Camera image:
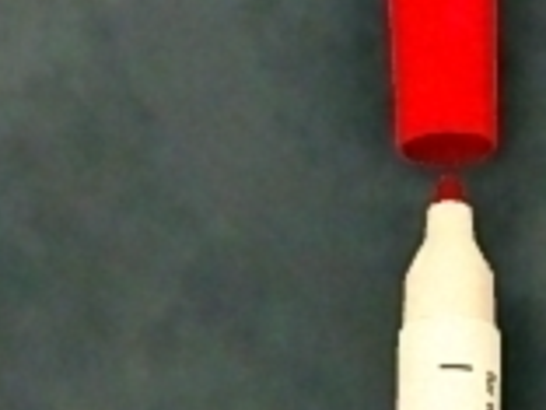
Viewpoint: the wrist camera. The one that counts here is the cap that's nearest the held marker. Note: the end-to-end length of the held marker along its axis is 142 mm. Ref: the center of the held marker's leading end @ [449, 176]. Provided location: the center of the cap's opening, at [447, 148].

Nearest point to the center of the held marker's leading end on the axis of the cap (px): [449, 188]
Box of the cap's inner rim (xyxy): [404, 132, 490, 163]
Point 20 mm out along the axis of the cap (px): [451, 273]
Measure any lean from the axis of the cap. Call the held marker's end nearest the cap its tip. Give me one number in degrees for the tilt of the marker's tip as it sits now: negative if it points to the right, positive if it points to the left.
-2°
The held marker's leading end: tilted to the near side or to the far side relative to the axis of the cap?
Far side
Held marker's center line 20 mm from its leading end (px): [449, 297]
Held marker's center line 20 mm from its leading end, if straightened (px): [454, 306]
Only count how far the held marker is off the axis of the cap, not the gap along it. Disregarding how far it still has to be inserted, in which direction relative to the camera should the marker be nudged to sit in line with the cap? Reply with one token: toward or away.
away
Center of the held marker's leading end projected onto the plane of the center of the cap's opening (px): [448, 135]
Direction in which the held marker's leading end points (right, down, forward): [0.00, -0.93, 0.38]
